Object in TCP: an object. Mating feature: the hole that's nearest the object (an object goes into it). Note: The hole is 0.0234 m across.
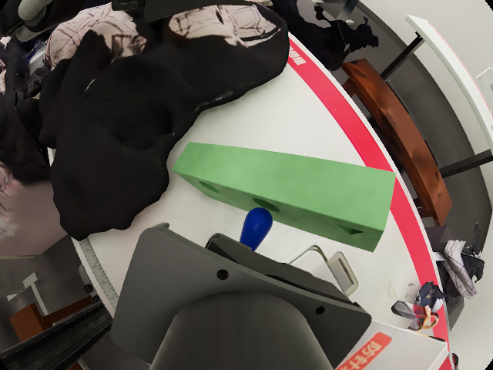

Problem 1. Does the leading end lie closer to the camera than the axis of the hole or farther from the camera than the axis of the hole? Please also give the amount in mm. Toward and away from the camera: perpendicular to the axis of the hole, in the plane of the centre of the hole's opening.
Hard to tell from this view: probably between 7 mm closer and 8 mm farther. I'd look again from closer, or from another side.
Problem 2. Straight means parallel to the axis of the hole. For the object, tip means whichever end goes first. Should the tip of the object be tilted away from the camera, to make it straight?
Yes
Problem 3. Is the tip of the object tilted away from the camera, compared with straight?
No
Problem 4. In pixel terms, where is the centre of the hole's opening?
(266, 205)
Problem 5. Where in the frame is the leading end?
(264, 208)
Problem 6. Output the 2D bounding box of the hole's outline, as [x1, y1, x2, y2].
[252, 198, 279, 212]
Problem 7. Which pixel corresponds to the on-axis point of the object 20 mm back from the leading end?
(254, 231)
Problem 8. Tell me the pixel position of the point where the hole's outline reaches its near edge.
(267, 202)
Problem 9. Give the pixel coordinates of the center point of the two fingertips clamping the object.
(237, 264)
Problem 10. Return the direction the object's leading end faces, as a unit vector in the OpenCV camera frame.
[0.41, -0.91, 0.02]
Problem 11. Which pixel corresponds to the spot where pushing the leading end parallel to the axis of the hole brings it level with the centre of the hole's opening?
(266, 204)
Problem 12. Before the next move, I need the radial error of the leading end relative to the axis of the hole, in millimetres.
3
